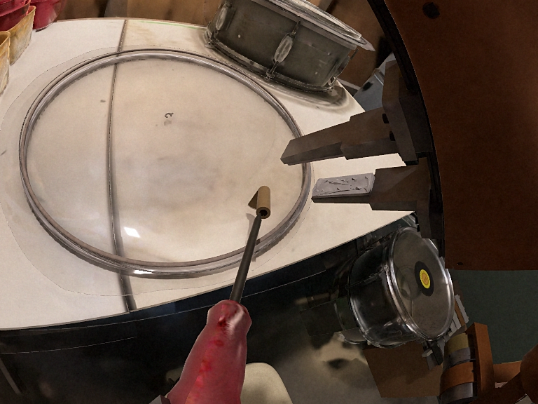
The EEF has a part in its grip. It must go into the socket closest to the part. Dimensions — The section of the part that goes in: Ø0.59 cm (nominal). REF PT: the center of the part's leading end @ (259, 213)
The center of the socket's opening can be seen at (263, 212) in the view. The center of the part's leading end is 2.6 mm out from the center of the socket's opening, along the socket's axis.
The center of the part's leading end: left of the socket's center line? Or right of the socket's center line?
left

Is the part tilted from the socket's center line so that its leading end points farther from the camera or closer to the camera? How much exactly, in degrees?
closer, 0.8 degrees

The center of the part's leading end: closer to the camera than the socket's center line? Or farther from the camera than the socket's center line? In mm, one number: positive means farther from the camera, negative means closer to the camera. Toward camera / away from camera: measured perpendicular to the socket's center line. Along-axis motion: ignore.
-0.6
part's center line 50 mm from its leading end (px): (247, 254)
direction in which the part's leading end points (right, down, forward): [0.12, -0.49, 0.87]
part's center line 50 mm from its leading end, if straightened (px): (257, 254)
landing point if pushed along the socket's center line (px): (259, 212)
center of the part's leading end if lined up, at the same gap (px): (263, 214)
